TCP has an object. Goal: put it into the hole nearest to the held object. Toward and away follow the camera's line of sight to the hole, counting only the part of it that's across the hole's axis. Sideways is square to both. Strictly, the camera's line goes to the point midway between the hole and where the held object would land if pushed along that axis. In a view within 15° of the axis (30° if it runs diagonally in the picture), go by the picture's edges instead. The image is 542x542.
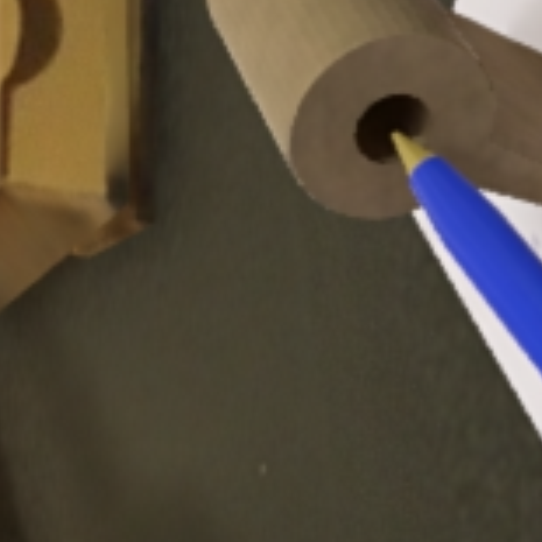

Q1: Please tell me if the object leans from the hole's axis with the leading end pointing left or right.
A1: Left

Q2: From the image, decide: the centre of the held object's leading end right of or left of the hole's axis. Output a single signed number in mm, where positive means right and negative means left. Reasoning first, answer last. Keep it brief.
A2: Leading end at (395, 134), hole at (393, 129)
Gap along the axis ≈ 0.8 mm
Pushed straight in, it lands at (393, 131)
Its miss has a component of 1.3 px left
Scale that way ≈ 7.41 px/mm
Offset = 1.3 / 7.41 = 0.2 mm
Answer: -0.2

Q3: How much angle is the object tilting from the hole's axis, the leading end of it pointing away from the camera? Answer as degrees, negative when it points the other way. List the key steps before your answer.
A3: Leading end at (395, 134)
30 mm back along its center line: (498, 263)
If it were straight, that would be at (472, 263)
The difference has a component of 14.9 px farther from the camera
At about 5.94 px/mm, that's 14.9 / 5.94 = 2.5 mm
Its tail end leans asin(2.5 / 30) = 5° that way, so its leading end points closer to the camera
Answer: -5

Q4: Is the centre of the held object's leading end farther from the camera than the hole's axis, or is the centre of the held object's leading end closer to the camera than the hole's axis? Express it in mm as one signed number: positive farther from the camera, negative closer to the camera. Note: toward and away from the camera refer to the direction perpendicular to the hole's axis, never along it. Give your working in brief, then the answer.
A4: Leading end at (395, 134), hole at (393, 129)
Gap along the axis ≈ 0.8 mm
Pushed straight in, it lands at (393, 131)
Its miss has a component of 1.1 px farther from the camera
Scale that way ≈ 5.97 px/mm
Offset = 1.1 / 5.97 = 0.2 mm
Answer: 0.2

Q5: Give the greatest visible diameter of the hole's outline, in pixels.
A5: 81 px

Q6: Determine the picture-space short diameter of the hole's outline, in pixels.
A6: 65 px

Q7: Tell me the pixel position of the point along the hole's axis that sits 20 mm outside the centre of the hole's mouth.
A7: (444, 212)

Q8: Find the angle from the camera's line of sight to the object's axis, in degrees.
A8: 43°

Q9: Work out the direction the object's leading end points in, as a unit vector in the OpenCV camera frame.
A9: [-0.49, -0.64, 0.59]

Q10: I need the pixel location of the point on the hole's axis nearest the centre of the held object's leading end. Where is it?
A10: (395, 132)
